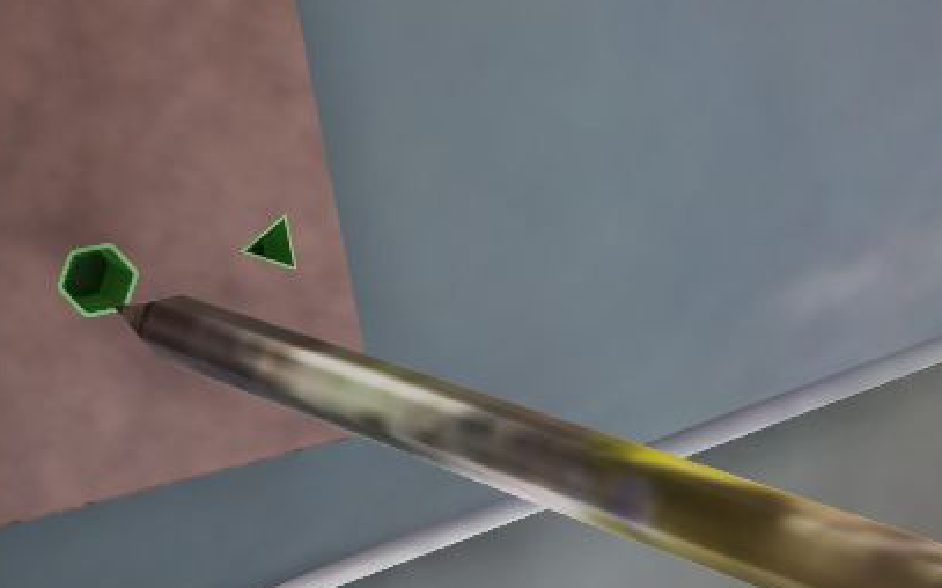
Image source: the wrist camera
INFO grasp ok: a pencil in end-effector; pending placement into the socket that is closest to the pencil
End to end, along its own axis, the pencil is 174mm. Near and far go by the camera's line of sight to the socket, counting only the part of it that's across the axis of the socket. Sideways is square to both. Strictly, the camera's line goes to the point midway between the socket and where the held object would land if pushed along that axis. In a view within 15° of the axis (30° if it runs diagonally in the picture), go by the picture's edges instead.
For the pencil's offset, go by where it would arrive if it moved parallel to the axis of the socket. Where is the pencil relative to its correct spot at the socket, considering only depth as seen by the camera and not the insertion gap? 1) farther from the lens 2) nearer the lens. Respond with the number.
1
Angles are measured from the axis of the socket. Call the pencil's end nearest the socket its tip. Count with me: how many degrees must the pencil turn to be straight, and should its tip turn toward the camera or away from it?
7 degrees, away from the camera.
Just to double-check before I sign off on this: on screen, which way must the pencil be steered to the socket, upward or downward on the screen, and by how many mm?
Upward, 2 mm
